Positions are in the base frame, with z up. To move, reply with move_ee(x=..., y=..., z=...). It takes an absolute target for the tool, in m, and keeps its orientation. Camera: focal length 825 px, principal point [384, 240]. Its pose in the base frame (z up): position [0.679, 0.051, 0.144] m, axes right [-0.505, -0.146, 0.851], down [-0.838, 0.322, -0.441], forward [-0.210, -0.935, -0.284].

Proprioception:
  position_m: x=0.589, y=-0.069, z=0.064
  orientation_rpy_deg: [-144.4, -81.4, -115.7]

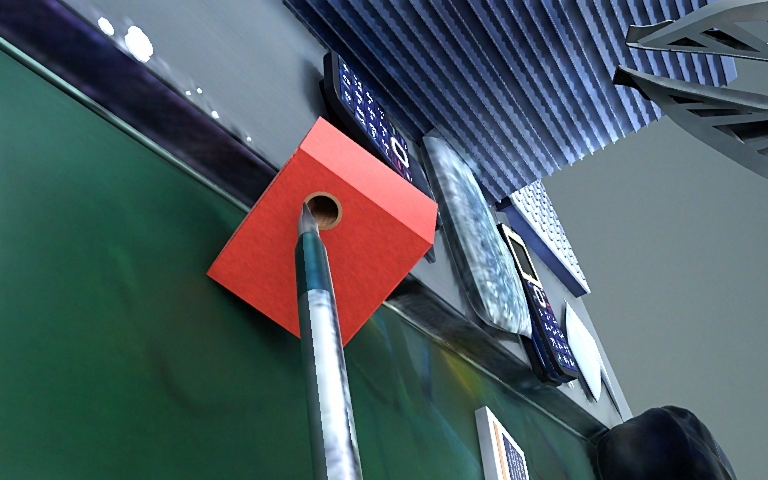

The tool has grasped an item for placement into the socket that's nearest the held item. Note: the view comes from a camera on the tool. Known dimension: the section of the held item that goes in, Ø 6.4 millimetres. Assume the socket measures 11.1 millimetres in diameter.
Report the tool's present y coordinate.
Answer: -0.069

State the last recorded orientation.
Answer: [-144.4, -81.4, -115.7]

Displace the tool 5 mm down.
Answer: move_ee(x=0.589, y=-0.069, z=0.059)

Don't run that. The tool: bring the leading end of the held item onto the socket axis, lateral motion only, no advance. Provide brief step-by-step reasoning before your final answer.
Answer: Now at x=0.589, y=-0.069, z=0.064
Move by x=-0.006, y=-0.001, z=0.003
x: 0.589 - 0.006 = 0.583
y: -0.069 - 0.001 = -0.070
z: 0.064 + 0.003 = 0.067
Answer: move_ee(x=0.583, y=-0.070, z=0.067)
